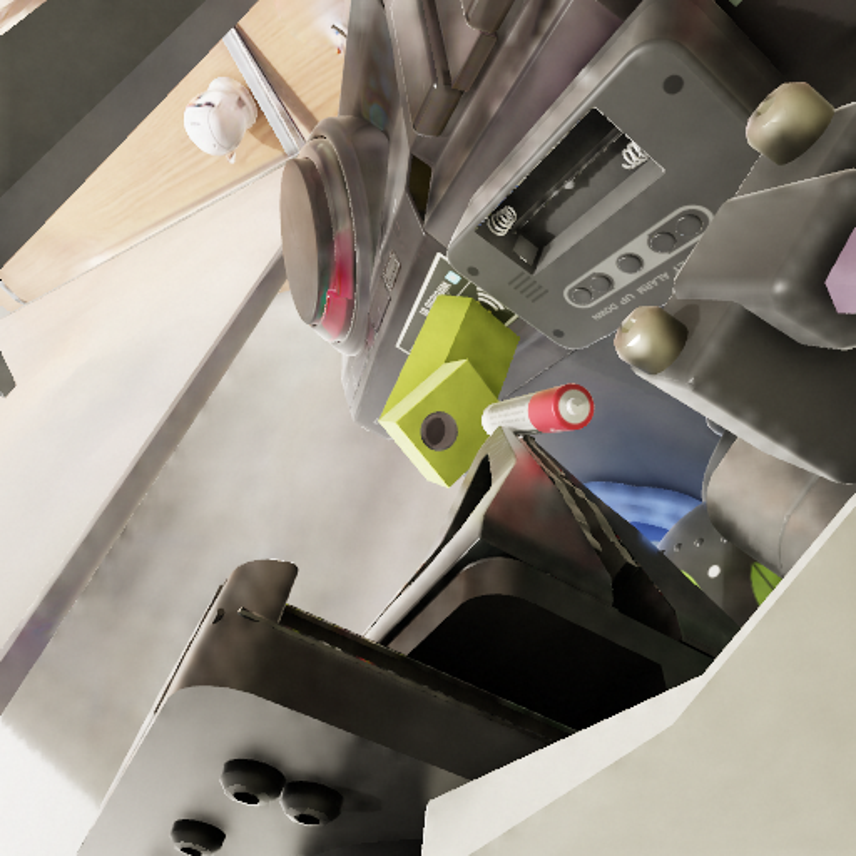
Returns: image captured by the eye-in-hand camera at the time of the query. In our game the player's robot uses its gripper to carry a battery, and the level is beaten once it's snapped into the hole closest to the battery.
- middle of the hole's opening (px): (439, 431)
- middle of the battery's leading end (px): (497, 420)
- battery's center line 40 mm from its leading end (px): (566, 407)
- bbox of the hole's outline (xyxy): [422, 413, 455, 448]
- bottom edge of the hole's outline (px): (437, 448)
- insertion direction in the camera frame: [-0.31, -0.04, 0.95]
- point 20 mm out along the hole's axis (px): (461, 434)
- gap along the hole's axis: 27.5 mm
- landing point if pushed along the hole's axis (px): (462, 418)
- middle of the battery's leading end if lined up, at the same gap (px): (471, 435)
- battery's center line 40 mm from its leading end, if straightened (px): (575, 424)

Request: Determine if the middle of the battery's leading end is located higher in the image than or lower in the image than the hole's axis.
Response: higher

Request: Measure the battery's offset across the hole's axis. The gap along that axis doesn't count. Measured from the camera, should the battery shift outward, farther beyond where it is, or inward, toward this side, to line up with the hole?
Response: Inward

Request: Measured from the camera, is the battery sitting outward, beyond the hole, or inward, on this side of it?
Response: Outward

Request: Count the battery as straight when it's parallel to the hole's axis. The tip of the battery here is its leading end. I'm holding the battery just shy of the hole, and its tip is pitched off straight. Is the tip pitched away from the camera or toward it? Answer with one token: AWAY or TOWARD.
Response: AWAY

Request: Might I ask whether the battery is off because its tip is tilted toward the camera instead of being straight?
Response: No
